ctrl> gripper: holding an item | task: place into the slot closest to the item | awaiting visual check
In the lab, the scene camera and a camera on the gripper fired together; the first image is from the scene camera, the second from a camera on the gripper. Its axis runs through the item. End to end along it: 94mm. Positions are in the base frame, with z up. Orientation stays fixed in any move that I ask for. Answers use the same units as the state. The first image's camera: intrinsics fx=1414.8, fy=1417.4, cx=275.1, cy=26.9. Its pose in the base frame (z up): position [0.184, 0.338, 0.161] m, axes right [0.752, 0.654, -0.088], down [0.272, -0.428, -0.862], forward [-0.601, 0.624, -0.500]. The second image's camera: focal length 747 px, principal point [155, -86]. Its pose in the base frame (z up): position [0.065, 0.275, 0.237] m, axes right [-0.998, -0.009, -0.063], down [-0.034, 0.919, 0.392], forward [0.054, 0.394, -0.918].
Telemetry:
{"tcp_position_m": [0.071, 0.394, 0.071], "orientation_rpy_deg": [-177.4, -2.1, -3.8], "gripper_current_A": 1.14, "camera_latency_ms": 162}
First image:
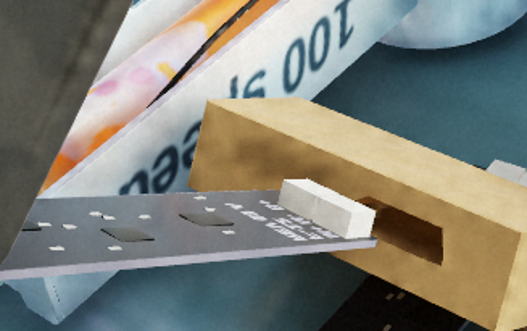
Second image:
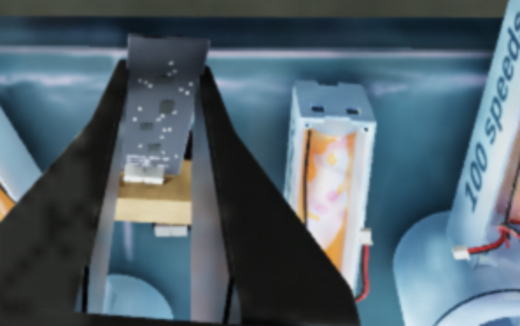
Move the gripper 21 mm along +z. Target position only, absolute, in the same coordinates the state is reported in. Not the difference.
[0.071, 0.394, 0.092]

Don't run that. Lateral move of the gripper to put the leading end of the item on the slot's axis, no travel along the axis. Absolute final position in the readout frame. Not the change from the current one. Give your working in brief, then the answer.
Now at [0.071, 0.394, 0.071]
Move by [0.002, -0.002, -0.003]
x: 0.071 + 0.002 = 0.073
y: 0.394 - 0.002 = 0.392
z: 0.071 - 0.003 = 0.068
Answer: [0.073, 0.392, 0.068]
